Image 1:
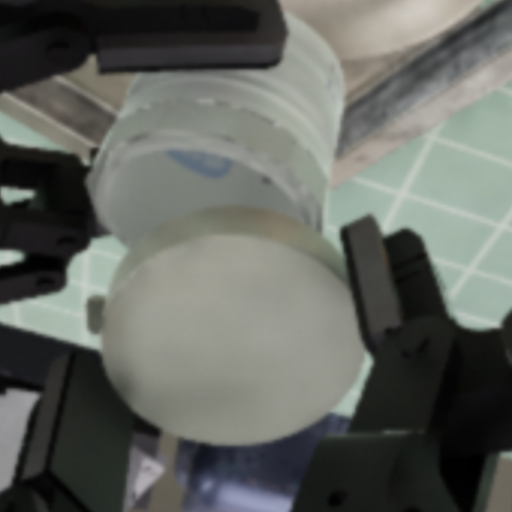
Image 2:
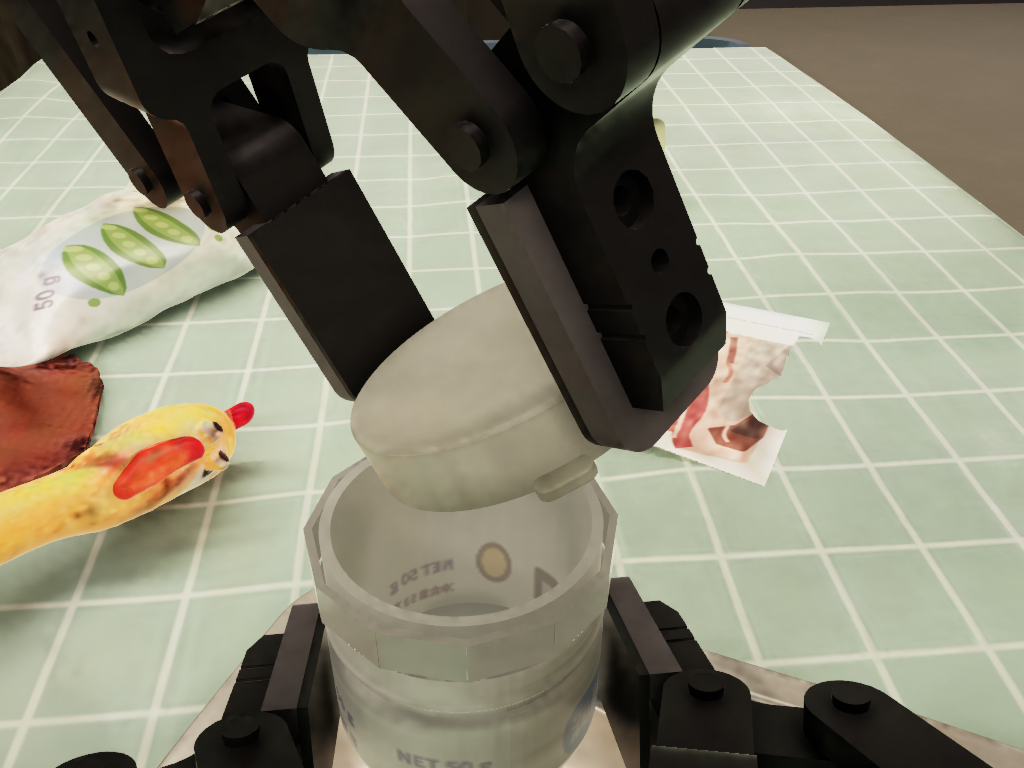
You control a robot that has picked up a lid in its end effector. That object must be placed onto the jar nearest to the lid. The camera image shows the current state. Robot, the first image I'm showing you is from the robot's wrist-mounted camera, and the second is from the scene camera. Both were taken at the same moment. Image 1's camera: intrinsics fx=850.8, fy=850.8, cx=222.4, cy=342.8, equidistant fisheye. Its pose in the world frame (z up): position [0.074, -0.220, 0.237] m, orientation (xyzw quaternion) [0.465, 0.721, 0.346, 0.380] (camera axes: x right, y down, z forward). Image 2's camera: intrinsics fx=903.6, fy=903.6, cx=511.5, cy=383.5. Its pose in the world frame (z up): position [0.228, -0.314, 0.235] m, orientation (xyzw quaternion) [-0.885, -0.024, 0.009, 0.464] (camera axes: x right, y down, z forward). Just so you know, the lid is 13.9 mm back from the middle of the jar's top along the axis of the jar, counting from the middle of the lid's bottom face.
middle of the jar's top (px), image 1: (202, 220)
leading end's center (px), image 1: (223, 316)
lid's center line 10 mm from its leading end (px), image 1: (223, 346)
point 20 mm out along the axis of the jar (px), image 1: (177, 301)
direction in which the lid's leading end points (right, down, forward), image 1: [0.00, -0.61, 0.79]
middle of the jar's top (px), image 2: (462, 514)
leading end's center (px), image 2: (528, 407)
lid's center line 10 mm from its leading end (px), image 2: (502, 357)
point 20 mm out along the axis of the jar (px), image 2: (459, 415)
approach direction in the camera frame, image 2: [-0.01, 0.82, 0.57]
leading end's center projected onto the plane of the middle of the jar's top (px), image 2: (527, 473)
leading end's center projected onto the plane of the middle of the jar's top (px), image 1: (237, 262)
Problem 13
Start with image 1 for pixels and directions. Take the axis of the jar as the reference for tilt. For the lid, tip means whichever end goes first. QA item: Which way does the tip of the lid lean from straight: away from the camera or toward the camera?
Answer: The tip leans 25° away from the camera.
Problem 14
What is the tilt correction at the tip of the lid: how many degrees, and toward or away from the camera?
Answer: 25° toward the camera
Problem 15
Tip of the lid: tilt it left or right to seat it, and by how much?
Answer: Right by 8°
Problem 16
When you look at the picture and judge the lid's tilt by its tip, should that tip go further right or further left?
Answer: The tip should go further right.
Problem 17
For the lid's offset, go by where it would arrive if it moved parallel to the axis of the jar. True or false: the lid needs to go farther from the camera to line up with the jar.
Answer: False
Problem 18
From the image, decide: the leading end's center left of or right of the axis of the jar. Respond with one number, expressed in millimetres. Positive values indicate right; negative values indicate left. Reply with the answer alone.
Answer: 9.6
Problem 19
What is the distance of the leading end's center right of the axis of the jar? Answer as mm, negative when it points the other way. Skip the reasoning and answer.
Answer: 9.6
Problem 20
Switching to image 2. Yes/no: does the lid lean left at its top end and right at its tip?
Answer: yes
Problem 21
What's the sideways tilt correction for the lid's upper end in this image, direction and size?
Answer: Right, 25°
